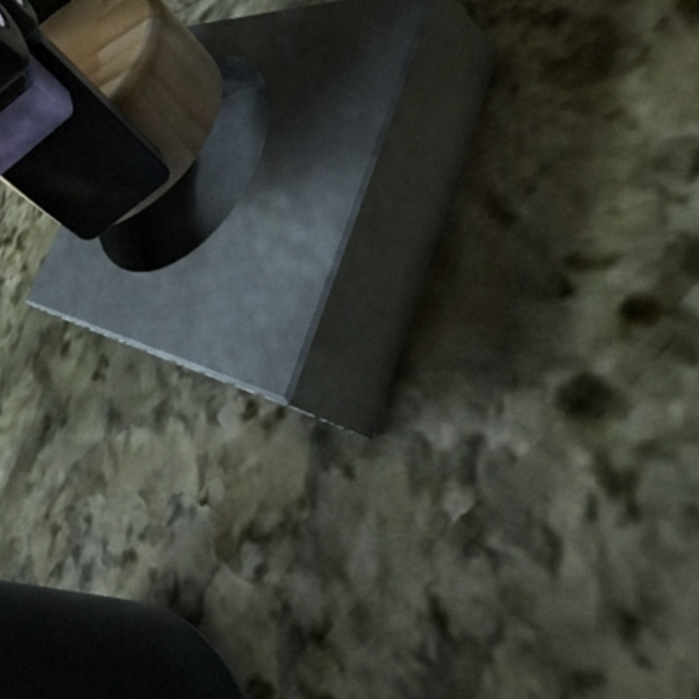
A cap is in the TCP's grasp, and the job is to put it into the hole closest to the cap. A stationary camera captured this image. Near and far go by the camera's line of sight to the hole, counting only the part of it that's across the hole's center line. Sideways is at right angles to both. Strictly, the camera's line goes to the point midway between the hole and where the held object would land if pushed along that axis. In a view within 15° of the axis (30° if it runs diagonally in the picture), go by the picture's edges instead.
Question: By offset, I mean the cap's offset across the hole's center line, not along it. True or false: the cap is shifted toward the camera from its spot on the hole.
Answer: False
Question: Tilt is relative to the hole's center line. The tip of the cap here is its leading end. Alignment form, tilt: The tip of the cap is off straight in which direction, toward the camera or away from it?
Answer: The tip is off straight by 3° away from the camera.
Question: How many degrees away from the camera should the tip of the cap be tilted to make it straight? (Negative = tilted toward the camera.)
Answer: -3°
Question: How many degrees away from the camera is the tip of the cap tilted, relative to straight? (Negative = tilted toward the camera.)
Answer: 3°
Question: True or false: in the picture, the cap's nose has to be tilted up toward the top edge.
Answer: True
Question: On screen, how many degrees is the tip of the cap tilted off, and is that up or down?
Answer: 9°, down
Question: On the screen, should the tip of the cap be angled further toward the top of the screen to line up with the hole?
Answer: Yes
